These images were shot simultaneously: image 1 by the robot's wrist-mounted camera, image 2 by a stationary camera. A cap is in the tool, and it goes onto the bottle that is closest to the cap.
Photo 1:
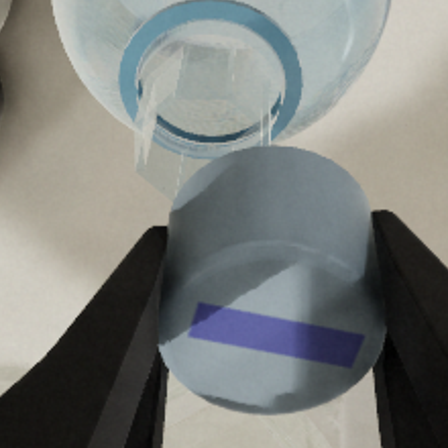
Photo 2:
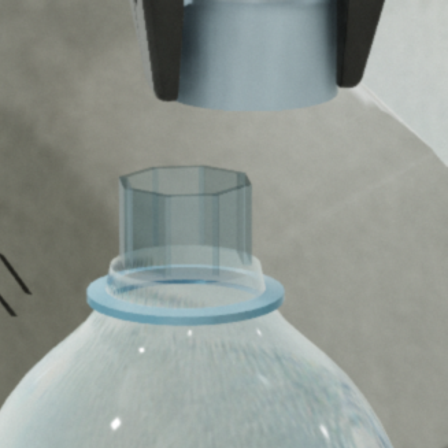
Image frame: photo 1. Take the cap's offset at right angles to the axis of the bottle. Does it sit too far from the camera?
Yes.
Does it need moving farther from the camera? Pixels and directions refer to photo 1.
No.
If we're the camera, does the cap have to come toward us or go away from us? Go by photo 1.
toward us
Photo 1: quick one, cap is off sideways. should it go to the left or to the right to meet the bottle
to the left
